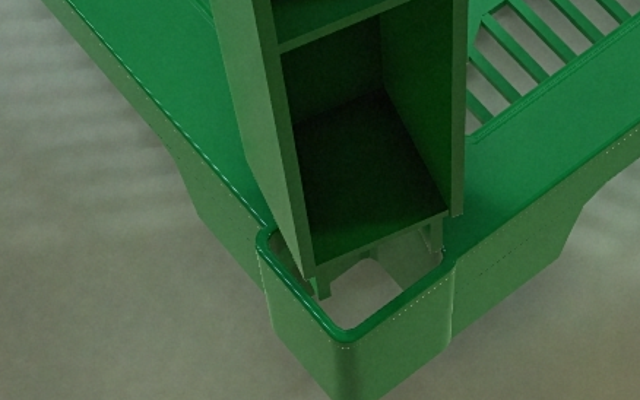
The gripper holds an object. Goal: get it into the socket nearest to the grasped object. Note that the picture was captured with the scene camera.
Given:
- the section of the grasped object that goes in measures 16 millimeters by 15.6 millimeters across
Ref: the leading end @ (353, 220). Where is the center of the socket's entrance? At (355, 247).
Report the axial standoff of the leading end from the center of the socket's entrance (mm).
7 mm
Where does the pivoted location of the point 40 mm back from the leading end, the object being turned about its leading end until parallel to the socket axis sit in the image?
(341, 37)
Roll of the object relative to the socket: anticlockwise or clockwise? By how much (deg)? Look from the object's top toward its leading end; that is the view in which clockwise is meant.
Clockwise, 14°
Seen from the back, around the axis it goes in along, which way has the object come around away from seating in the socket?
Clockwise
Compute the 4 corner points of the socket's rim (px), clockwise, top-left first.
(261, 239), (365, 164), (449, 256), (344, 335)
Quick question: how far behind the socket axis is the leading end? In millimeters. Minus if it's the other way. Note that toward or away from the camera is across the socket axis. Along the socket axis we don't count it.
0
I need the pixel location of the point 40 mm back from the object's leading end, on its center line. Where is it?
(333, 37)
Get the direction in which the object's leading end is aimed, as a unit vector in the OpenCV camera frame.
[0.05, 0.36, 0.93]
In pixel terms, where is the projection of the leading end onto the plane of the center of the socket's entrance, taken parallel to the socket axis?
(355, 245)
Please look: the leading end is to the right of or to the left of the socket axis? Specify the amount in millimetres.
0 mm
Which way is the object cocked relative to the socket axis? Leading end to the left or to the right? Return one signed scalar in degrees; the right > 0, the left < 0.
1
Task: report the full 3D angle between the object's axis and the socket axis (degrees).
1°
